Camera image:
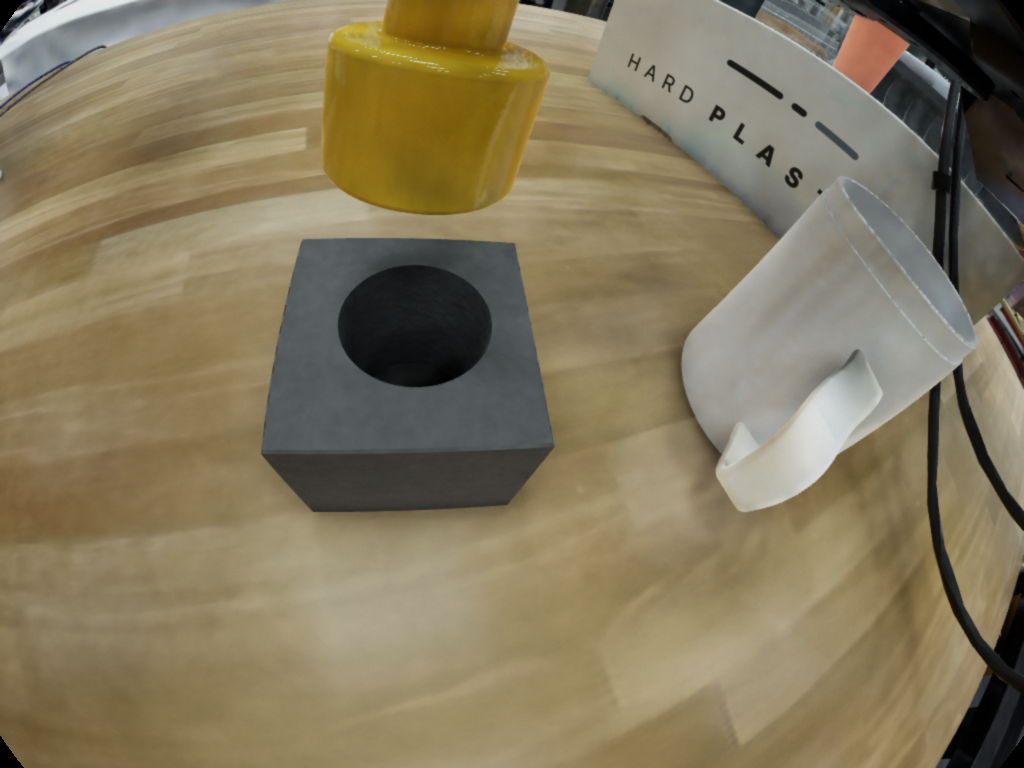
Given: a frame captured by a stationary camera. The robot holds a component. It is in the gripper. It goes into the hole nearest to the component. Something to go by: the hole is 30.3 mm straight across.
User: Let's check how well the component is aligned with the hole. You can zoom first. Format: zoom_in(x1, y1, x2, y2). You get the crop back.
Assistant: zoom_in(150, 20, 670, 540)
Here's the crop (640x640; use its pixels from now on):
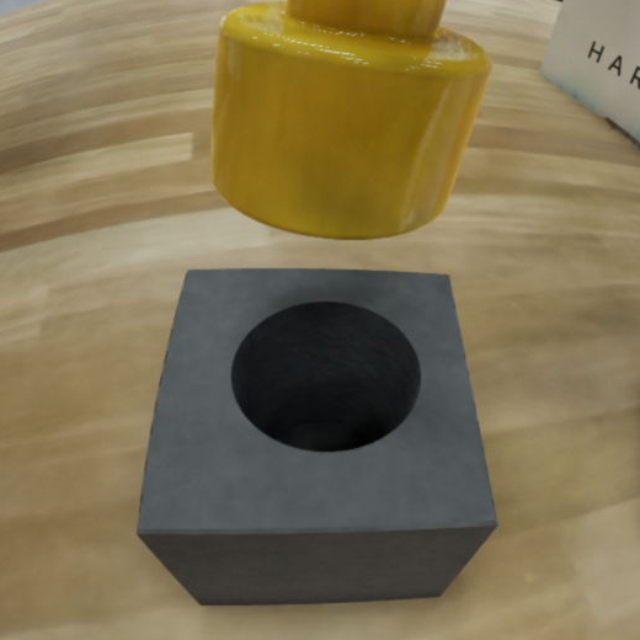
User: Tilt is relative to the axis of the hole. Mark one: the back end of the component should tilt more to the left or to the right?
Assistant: left
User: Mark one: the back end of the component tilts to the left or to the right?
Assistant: right
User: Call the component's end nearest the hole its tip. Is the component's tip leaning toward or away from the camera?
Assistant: It's leaning toward the camera.
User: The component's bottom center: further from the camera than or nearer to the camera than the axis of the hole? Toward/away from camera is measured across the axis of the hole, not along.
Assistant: further
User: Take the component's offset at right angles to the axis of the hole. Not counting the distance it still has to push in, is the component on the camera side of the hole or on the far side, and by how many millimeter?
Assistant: On the far side, 5.5 mm.
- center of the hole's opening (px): [326, 368]
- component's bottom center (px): [330, 179]
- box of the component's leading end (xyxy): [211, 133, 445, 245]
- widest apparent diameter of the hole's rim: 190 px
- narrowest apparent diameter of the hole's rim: 149 px
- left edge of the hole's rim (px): [231, 366]
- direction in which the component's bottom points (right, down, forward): [-0.27, 0.55, 0.79]
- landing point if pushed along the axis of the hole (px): [320, 342]
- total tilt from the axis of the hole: 5.5 degrees
